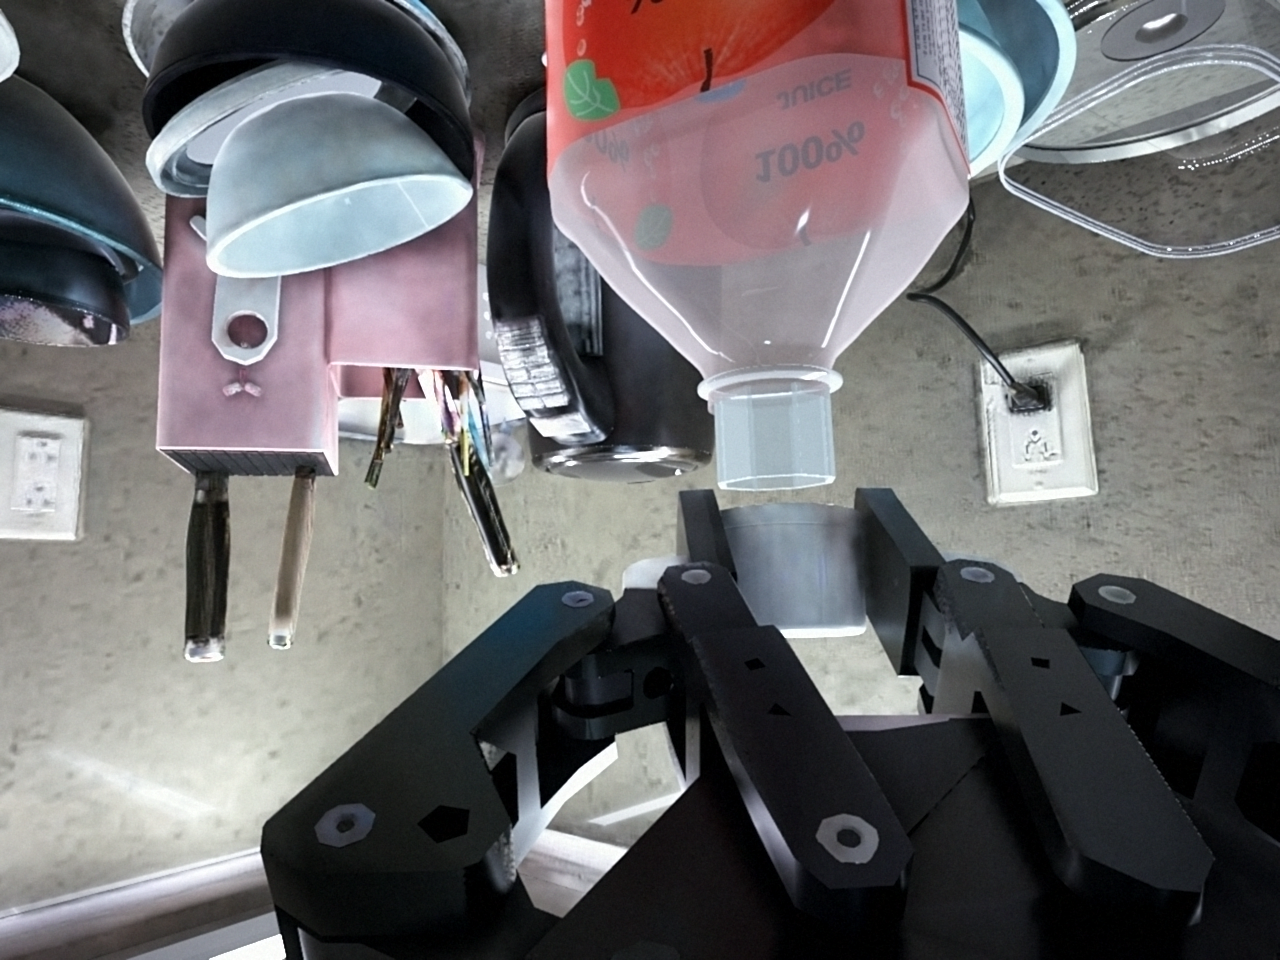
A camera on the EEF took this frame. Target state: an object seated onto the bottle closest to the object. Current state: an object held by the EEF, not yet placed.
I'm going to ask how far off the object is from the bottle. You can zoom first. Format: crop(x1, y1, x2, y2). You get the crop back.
crop(640, 420, 940, 720)
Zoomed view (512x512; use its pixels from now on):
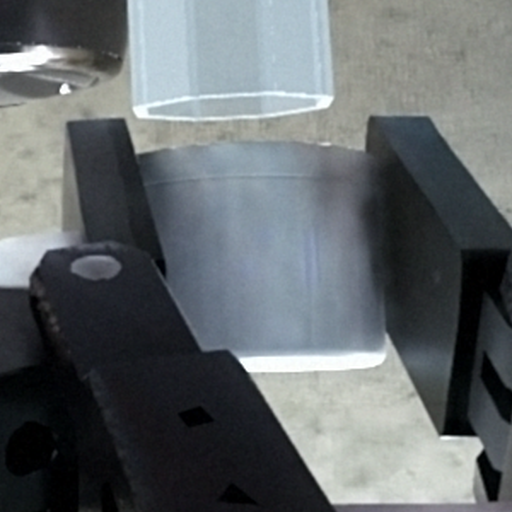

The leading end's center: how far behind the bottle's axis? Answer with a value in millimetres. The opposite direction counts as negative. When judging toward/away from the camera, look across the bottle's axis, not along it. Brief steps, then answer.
Leading end at [239, 166], bottle at [231, 108]
Gap along the axis ≈ 8.8 mm
Pushed straight on, it lands at [236, 94]
Its miss has a component of 13.2 px toward the viewer
Scale that way ≈ 1.04 px/mm
Offset = 13.2 / 1.04 = 12.7 mm
Answer: -12.7

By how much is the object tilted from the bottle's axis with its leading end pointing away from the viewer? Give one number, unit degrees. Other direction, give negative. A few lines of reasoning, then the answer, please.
If it were straight, the object would be seen about 85° from end-on
It's seen about 79° from end-on
Its tail end leans 85 - 79 = 6° toward the viewer, so its leading end points away from the viewer
Answer: 6

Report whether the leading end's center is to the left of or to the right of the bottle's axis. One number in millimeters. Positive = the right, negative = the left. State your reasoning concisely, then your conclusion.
Leading end at [239, 166], bottle at [231, 108]
Gap along the axis ≈ 8.8 mm
Pushed straight on, it lands at [236, 94]
Its miss has a component of 5.4 px to the right
Scale that way ≈ 8.03 px/mm
Offset = 5.4 / 8.03 = 0.7 mm
Answer: 0.7

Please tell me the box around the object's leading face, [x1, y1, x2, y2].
[106, 138, 377, 189]

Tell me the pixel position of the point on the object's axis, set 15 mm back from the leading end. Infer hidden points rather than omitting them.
[245, 291]

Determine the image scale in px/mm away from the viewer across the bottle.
1.0

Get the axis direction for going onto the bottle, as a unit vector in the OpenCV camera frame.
[-0.03, -0.99, 0.14]

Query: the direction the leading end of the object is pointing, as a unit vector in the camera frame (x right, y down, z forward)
[0.00, -0.97, 0.23]

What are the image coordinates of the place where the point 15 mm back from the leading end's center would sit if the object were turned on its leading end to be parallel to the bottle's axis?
[246, 291]

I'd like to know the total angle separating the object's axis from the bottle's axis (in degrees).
6

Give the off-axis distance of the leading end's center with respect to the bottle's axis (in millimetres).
12.7
